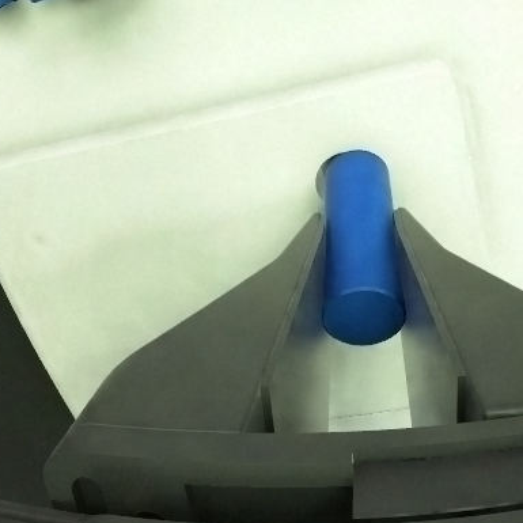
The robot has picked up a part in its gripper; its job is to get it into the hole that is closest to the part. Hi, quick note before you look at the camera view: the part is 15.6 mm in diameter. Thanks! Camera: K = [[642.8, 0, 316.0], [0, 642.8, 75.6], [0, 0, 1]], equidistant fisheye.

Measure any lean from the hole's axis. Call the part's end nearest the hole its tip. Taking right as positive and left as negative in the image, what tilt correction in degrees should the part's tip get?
4.1°
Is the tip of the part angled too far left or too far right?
Too far left
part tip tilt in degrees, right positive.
-4.1
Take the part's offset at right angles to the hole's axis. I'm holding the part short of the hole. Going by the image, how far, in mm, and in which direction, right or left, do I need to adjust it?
2 mm, left
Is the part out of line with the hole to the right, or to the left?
right
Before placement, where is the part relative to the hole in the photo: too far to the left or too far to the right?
It's too far to the right.
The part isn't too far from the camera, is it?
No, it isn't.
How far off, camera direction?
4 mm too close to the camera.
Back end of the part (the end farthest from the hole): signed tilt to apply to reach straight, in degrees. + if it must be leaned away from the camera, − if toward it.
-8.0°
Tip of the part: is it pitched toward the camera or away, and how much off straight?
Toward, 8.0°
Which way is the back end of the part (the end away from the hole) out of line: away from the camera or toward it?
Away from the camera
